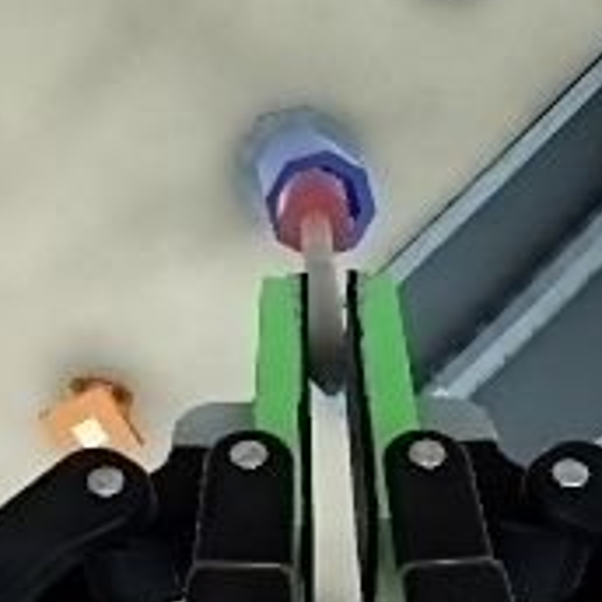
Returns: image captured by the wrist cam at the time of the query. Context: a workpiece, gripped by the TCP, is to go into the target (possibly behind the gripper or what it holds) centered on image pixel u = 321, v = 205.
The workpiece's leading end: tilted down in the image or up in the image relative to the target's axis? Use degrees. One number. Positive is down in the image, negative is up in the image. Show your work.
Leading end at (313, 200)
50 mm back along its center line: (319, 262)
If it were straight, that would be at (334, 237)
The difference has a component of 25.1 px down in the image
At about 4.36 px/mm, that's 25.1 / 4.36 = 5.8 mm
Its back end leans asin(5.8 / 50) = 7° that way, so its leading end points up in the image
So: -7
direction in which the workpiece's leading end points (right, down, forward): [-0.11, -0.18, 0.98]
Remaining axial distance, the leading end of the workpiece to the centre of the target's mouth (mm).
Unclear from nearly end-on: roughly 1 to 27 mm. A look from the side would settle it.
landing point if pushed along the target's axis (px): (311, 197)
